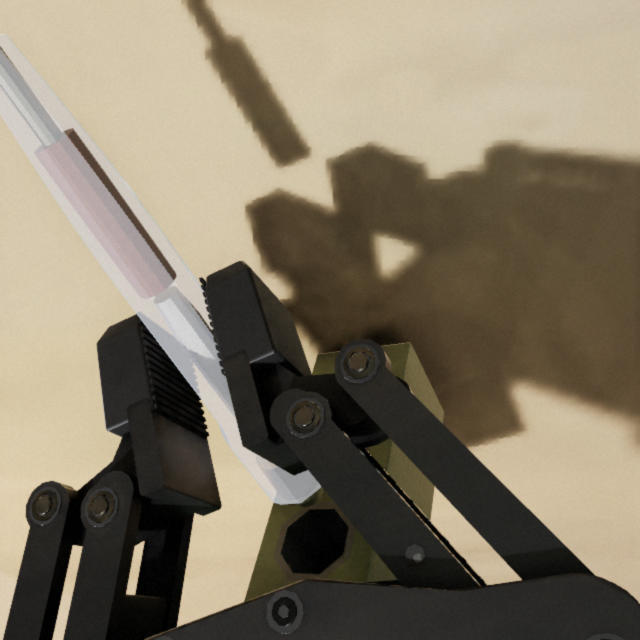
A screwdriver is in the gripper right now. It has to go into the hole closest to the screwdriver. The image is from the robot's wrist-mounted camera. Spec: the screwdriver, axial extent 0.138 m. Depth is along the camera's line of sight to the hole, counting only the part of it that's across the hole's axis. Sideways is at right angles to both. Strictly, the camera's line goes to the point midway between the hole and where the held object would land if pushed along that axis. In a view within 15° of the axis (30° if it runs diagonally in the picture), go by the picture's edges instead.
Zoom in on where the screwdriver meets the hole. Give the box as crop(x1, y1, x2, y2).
crop(140, 290, 490, 640)
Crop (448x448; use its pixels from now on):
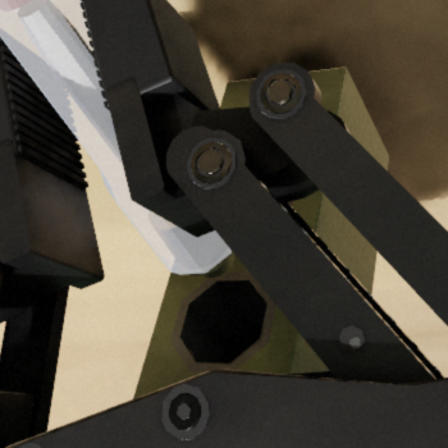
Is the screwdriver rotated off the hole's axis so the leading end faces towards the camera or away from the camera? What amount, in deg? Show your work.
If it were straight, the screwdriver would be seen about 42° from end-on
It's seen about 48° from end-on
Its rear end leans 48 - 42 = 6° away from the camera, so its leading end points towards the camera
Answer: Towards, 6°
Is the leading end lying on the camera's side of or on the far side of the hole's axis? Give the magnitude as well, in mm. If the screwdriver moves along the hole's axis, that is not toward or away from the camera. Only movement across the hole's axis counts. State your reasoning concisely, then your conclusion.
Leading end at [218, 263], hole at [223, 320]
Gap along the axis ≈ 7.6 mm
Pushed straight in, it lands at [238, 289]
Its miss has a component of 14.2 px away from the camera
Scale that way ≈ 5.07 px/mm
Offset = 14.2 / 5.07 = 2.8 mm
Answer: Far side, 2.8 mm
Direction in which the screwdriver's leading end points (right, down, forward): [0.44, 0.74, 0.51]
